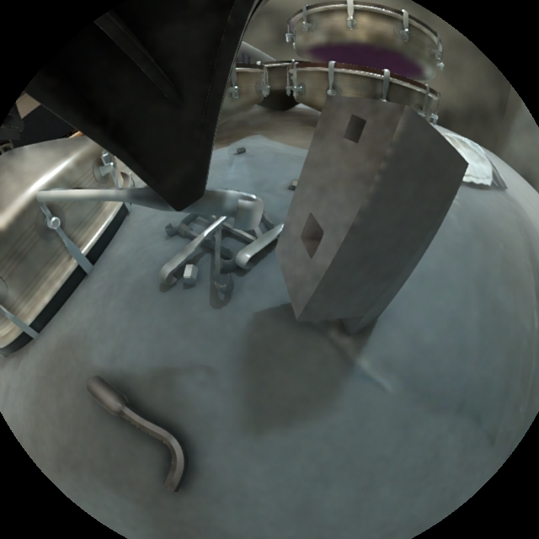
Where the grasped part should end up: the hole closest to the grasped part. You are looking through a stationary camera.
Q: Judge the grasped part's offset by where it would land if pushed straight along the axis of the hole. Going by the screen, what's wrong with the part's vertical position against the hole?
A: It's high
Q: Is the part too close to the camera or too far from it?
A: Too far
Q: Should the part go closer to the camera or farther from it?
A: Closer
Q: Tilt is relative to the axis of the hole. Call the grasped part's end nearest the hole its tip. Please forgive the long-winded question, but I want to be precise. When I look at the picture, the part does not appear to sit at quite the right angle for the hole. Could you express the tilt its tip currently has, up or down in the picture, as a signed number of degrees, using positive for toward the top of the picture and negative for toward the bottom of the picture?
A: -3°
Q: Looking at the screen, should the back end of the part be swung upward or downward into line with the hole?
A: downward
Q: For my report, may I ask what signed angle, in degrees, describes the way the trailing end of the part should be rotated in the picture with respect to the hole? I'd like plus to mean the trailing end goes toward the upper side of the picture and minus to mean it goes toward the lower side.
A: -3°
